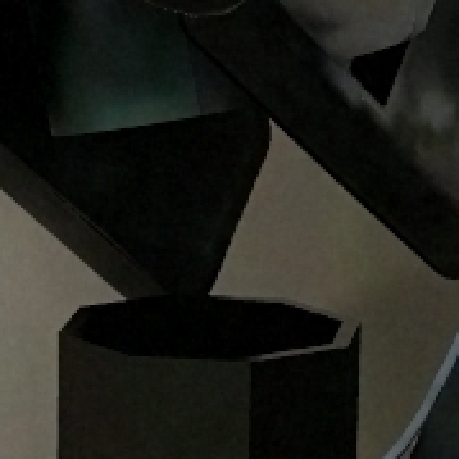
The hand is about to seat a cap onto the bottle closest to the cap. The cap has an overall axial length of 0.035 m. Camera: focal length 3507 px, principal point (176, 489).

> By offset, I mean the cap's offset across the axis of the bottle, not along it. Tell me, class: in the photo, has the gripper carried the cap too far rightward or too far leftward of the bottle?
It has carried it too far rightward.
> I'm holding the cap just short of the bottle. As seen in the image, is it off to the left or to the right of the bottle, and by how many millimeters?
To the right, 1.7 mm
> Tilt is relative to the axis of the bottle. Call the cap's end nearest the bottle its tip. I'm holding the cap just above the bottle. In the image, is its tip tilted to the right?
Yes
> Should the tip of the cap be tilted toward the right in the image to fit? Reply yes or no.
no
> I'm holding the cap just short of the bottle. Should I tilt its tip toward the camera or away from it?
Away from the camera.
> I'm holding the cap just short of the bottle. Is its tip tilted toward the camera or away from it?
Toward the camera.
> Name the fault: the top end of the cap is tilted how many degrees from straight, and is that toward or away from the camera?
7 degrees away from the camera
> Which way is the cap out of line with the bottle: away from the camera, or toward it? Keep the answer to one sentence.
It is out of line away from the camera.
